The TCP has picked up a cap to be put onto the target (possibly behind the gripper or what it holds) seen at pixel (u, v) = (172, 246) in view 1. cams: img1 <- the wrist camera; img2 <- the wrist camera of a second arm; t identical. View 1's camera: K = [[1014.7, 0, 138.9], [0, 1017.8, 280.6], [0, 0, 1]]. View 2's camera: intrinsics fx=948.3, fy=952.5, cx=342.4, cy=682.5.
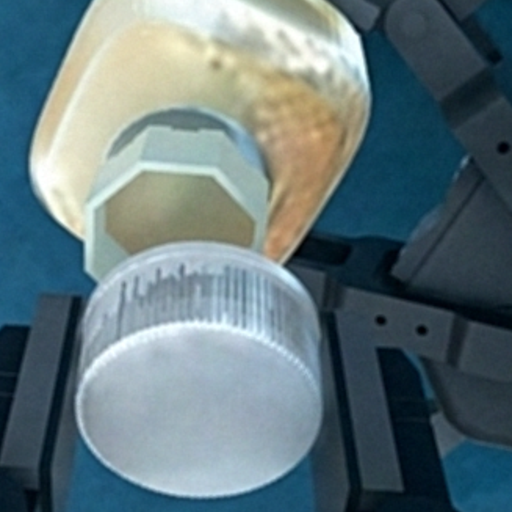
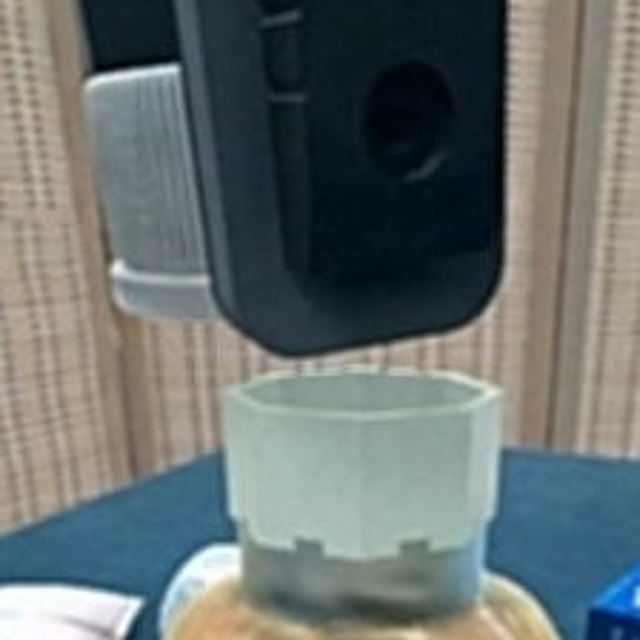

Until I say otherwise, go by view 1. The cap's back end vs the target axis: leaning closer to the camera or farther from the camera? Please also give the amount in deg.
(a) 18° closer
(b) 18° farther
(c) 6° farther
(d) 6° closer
c

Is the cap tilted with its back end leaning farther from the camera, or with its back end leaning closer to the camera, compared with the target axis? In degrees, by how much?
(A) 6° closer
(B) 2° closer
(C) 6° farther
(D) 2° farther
C

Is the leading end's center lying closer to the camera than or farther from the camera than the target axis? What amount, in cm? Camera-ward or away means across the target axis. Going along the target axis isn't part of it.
0.81 cm farther

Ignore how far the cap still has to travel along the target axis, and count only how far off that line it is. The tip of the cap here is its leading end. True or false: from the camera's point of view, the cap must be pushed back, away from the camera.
False

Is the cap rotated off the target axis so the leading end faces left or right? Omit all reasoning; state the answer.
Left

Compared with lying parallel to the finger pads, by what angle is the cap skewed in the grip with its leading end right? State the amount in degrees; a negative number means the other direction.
0
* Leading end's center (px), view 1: (200, 336)
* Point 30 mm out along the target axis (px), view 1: (150, 354)
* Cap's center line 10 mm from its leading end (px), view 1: (198, 381)
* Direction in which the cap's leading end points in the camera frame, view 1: [0.07, -0.62, 0.78]
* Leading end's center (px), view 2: (303, 277)
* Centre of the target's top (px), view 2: (361, 388)
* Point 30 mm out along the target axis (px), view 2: (362, 71)
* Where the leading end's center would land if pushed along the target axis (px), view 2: (306, 403)
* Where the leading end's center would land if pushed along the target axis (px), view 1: (205, 295)
